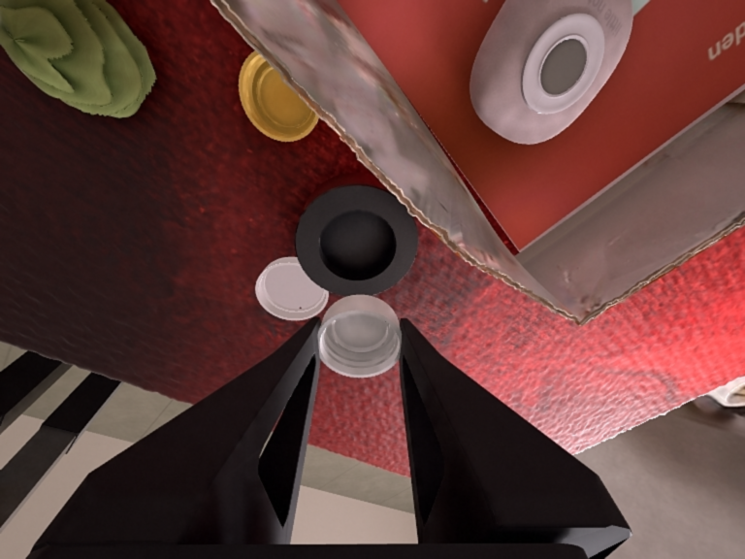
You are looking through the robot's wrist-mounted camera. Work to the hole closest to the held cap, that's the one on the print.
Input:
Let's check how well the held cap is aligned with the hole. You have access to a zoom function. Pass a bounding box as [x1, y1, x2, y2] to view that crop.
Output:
[230, 160, 490, 420]
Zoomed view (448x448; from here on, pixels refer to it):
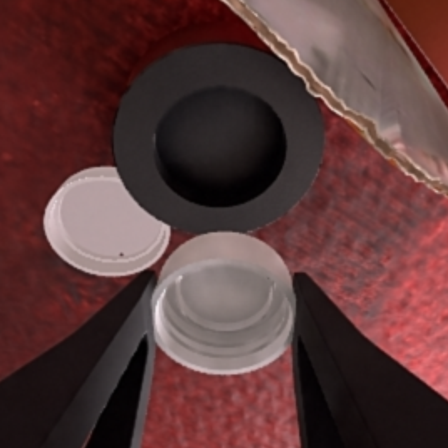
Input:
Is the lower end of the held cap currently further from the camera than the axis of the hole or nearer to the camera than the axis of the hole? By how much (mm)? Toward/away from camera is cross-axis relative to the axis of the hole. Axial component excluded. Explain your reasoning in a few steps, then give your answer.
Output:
Leading end at [225, 284], hole at [220, 151]
Gap along the axis ≈ 31.7 mm
Pushed straight in, it lands at [220, 216]
Its miss has a component of 64.3 px further from the camera
Scale that way ≈ 2.88 px/mm
Offset = 64.3 / 2.88 = 22.3 mm
Answer: 22.3 mm further
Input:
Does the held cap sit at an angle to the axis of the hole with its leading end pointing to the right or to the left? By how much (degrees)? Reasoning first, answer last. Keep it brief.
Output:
Leading end at [225, 284]
10 mm back along its center line: [224, 310]
If it were straight, that would be at [227, 313]
The difference has a component of 3.1 px to the left
At about 4.2 px/mm, that's 3.1 / 4.2 = 0.7 mm
Its tail end leans asin(0.7 / 10) = 4° that way, so its leading end points to the right
Answer: 4 degrees right
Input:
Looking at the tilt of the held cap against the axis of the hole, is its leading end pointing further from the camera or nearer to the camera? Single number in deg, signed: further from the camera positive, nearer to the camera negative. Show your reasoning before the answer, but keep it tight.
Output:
If it were straight, the held cap would be seen about 42° from end-on
It's seen about 37° from end-on
Its tail end leans 42 - 37 = 5° nearer to the camera, so its leading end points further from the camera
Answer: 5
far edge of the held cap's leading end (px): [229, 333]
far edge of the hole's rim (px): [225, 207]
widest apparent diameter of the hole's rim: 134 px
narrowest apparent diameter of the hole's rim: 121 px
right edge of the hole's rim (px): [286, 146]
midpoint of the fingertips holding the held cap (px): [224, 290]
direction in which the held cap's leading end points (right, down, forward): [-0.01, -0.46, 0.89]
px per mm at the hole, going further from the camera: 3.1
